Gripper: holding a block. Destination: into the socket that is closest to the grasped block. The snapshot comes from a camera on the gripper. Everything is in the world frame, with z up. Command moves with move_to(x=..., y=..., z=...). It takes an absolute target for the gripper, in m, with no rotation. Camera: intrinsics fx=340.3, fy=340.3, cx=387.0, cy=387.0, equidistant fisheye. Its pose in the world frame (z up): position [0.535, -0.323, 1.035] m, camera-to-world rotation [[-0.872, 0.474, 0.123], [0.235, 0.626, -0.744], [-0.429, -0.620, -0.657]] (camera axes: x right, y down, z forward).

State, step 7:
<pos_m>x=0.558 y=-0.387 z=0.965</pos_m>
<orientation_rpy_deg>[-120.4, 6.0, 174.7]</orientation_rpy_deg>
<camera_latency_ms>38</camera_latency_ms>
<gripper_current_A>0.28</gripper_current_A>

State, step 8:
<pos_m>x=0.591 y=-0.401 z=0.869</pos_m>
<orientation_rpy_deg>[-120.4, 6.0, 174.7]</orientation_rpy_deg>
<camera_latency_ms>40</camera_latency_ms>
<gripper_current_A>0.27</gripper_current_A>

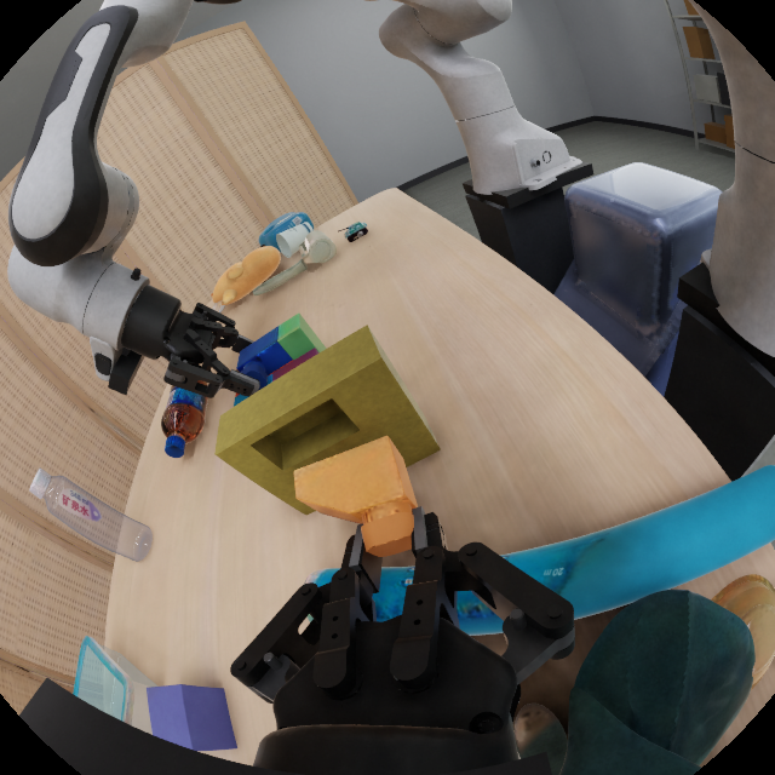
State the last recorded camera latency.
40 ms
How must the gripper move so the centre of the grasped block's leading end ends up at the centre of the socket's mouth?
move_to(x=0.613, y=-0.427, z=0.881)
